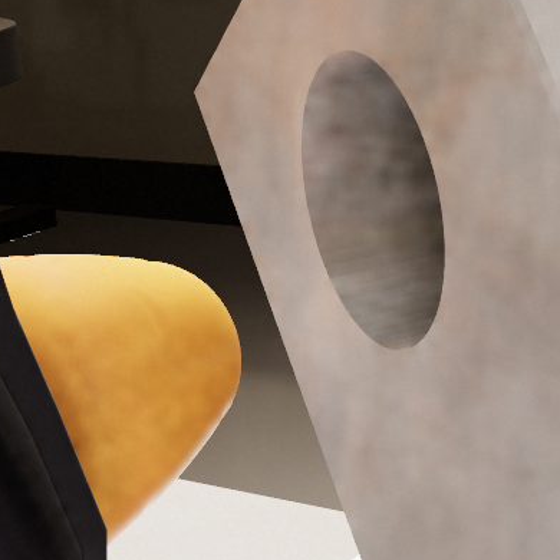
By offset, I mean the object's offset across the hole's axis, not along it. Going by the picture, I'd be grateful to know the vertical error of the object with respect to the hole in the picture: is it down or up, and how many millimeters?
Down, 9.0 mm
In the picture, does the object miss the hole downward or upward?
It misses downward in the picture.
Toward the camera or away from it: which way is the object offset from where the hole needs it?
Away
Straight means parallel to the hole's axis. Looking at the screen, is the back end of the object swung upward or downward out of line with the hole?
downward
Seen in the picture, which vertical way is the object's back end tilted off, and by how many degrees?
Down, 9°
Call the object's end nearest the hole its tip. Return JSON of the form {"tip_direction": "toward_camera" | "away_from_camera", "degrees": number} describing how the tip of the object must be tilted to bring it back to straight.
{"tip_direction": "toward_camera", "degrees": 8}
